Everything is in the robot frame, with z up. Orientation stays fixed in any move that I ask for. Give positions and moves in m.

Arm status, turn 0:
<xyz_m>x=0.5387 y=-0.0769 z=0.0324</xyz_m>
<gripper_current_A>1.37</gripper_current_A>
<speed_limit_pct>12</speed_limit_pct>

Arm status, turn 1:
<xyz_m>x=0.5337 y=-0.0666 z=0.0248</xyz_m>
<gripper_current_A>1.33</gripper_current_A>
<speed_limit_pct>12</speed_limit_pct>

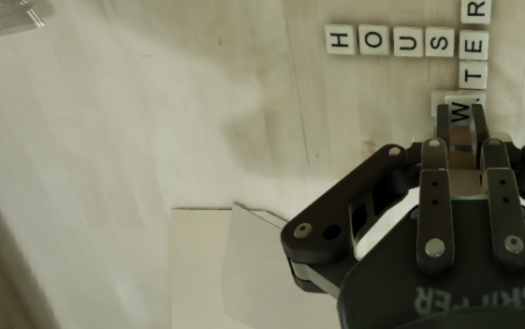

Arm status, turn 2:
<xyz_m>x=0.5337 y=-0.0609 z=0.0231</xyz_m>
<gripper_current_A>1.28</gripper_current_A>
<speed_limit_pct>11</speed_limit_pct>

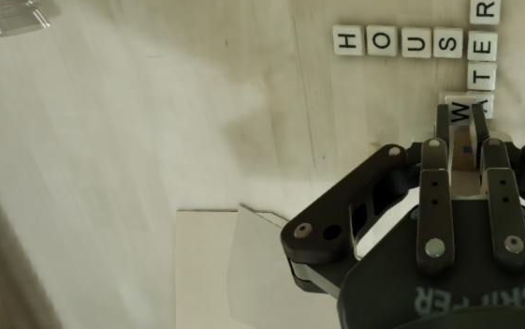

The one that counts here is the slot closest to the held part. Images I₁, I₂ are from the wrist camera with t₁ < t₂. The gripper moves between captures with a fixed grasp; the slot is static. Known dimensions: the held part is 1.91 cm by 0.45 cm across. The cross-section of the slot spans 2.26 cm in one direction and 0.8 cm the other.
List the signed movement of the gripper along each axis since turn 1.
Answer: x=0.0000 y=0.0057 z=-0.0017
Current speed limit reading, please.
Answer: 11%
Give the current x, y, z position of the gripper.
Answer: x=0.5337 y=-0.0609 z=0.0231
